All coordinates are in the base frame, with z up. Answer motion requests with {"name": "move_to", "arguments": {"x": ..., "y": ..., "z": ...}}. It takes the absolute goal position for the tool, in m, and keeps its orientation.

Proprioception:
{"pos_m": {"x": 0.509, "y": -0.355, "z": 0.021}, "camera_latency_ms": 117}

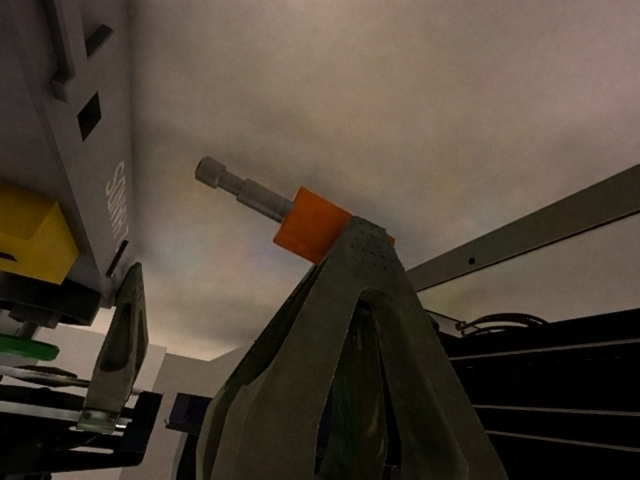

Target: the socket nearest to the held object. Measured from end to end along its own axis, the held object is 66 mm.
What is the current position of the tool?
{"x": 0.509, "y": -0.355, "z": 0.021}
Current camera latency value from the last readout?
117 ms
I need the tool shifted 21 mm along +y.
{"name": "move_to", "arguments": {"x": 0.509, "y": -0.334, "z": 0.021}}
